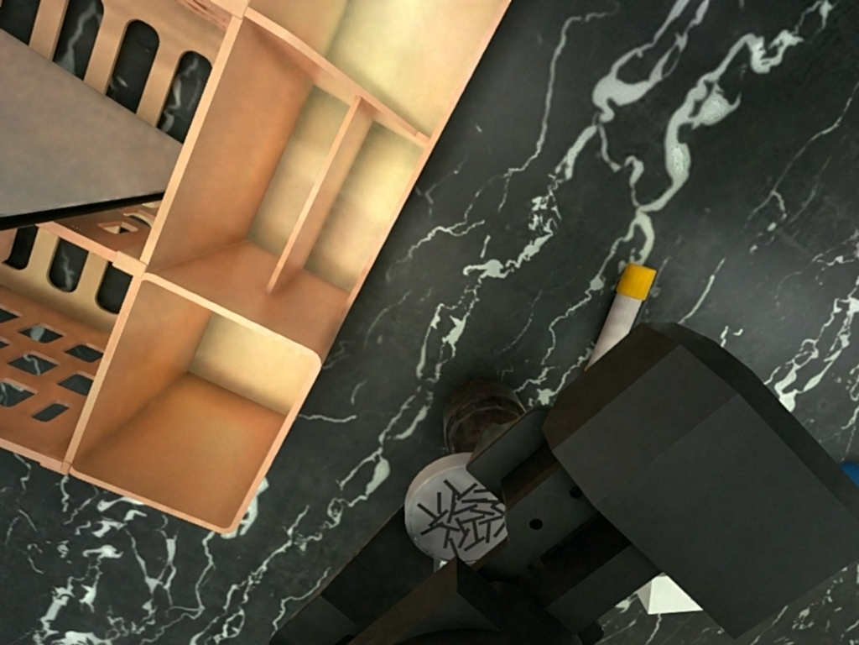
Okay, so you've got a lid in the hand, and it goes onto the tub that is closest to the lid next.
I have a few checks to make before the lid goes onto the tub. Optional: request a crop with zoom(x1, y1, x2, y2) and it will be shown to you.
zoom(340, 370, 570, 600)
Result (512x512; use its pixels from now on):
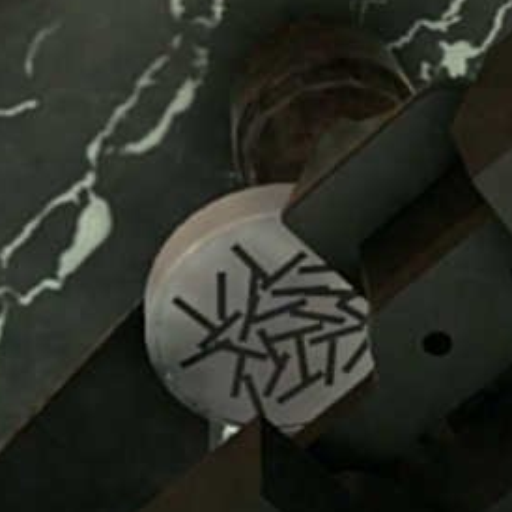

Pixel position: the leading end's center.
[278, 294]

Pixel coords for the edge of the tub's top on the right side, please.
[427, 143]

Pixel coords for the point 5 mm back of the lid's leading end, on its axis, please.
[282, 315]

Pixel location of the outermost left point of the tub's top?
[245, 182]

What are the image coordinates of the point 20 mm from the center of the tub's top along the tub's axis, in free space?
[352, 216]

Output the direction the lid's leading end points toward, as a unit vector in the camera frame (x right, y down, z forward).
[-0.06, -0.34, 0.94]

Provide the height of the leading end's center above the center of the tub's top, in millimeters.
47.7 mm

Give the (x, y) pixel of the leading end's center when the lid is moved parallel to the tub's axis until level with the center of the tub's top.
[255, 150]

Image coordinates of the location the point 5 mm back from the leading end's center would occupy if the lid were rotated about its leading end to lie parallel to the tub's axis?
[281, 314]

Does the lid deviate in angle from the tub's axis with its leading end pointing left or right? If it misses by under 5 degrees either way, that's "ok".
ok

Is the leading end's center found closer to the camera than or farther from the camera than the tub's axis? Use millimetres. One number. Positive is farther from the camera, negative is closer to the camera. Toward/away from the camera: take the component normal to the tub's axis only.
-7.8

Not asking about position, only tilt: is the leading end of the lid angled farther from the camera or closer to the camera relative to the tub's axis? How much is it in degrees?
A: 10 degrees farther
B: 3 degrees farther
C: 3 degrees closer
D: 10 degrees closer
C
